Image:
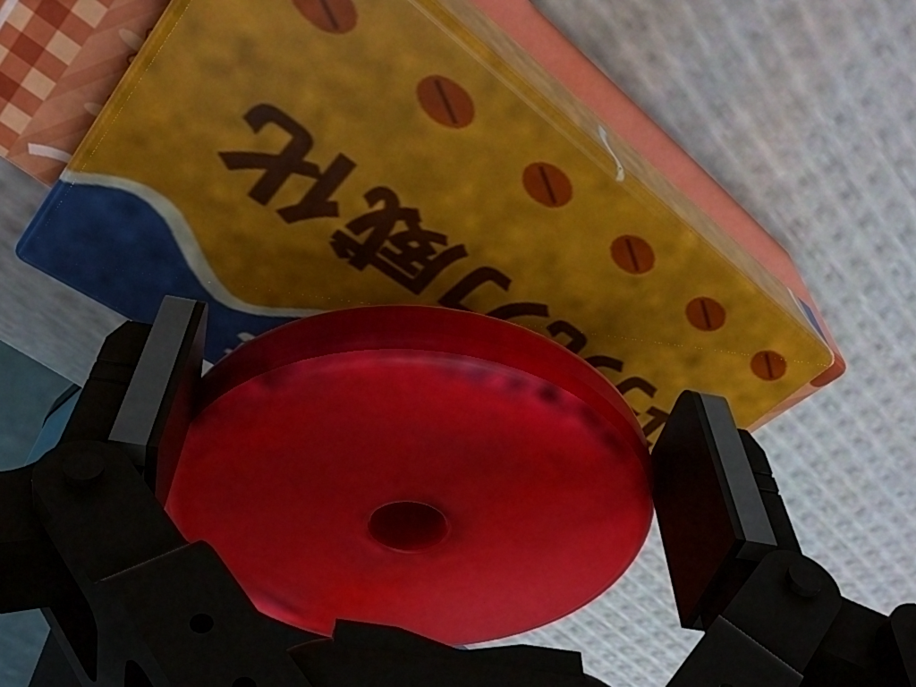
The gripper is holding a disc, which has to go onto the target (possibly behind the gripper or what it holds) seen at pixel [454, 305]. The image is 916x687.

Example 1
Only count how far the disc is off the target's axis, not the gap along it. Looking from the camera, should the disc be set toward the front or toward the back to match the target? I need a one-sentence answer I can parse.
It should be set toward the front.
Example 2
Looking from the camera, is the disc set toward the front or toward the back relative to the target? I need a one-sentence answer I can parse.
It is set toward the back.
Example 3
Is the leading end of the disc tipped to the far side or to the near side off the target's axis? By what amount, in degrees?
5° to the near side
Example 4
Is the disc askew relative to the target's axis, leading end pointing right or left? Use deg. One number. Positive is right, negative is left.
1
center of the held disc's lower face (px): (411, 474)
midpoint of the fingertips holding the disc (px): (443, 367)
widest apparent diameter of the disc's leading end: 467 px
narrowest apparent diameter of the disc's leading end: 299 px
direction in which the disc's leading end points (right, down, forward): [0.01, -0.68, 0.73]
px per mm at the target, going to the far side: 3.9
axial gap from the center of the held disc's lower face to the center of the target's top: 0.025 m
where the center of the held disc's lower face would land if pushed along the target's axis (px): (414, 394)
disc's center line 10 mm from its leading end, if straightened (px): (409, 512)
